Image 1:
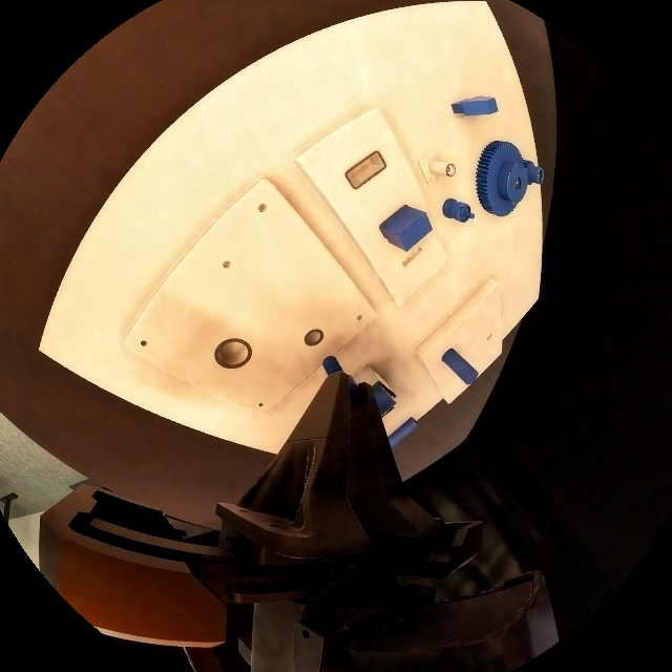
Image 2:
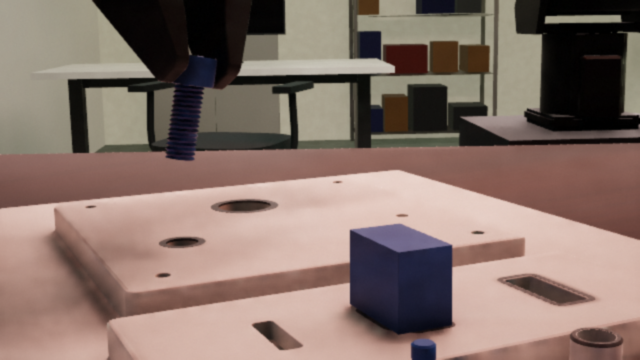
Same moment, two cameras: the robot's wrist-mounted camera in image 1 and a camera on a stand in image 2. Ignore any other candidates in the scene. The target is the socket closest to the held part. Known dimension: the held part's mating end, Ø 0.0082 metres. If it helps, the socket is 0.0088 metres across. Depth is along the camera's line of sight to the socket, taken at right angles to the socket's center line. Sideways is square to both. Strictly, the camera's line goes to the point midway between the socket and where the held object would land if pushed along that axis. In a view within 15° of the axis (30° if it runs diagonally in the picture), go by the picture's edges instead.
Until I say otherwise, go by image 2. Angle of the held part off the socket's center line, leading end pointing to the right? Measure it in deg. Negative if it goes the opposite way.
-10
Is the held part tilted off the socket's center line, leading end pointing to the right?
No
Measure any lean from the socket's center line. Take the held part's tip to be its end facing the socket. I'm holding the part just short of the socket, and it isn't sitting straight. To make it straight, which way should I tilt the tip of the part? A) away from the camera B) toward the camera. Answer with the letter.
A
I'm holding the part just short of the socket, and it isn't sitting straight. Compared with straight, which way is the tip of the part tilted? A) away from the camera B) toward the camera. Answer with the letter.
B
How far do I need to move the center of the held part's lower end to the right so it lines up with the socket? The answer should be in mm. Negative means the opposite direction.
0
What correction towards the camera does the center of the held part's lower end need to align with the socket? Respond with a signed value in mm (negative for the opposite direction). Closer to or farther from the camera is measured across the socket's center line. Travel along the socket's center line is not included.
0
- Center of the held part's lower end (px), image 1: (329, 361)
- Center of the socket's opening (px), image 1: (314, 337)
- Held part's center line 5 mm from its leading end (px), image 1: (332, 367)
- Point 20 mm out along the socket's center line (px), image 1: (326, 358)
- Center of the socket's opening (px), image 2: (182, 242)
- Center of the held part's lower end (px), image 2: (179, 158)
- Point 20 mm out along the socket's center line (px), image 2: (179, 170)
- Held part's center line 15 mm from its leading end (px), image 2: (186, 103)
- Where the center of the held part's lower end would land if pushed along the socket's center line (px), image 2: (183, 242)
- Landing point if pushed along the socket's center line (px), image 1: (314, 337)
